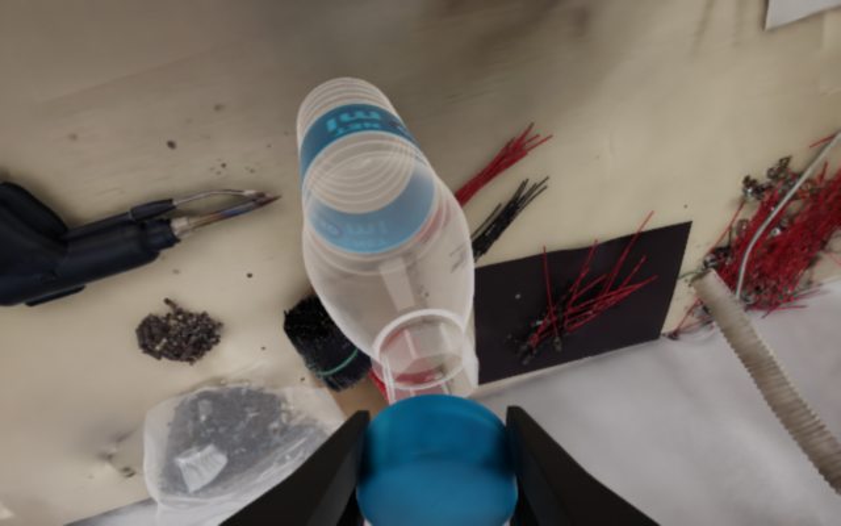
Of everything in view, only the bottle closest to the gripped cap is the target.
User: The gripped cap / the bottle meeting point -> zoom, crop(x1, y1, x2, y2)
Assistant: crop(260, 236, 550, 526)
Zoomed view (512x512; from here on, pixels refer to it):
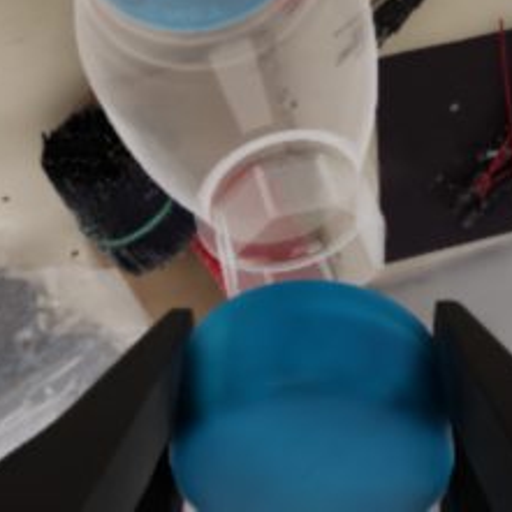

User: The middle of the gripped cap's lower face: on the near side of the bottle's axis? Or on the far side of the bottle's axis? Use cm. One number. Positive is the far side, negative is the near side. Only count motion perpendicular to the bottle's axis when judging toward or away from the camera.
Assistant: -0.85

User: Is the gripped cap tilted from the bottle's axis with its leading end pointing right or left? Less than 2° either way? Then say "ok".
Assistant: right

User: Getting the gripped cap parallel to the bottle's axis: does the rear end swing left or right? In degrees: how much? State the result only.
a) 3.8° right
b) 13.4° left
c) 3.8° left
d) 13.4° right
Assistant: d

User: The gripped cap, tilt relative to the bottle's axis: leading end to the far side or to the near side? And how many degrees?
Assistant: 7.8° to the far side
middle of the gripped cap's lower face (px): [310, 371]
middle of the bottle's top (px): [307, 263]
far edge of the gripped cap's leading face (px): [333, 451]
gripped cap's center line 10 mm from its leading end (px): [310, 442]
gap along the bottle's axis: 2.34 cm
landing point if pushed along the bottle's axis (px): [269, 236]
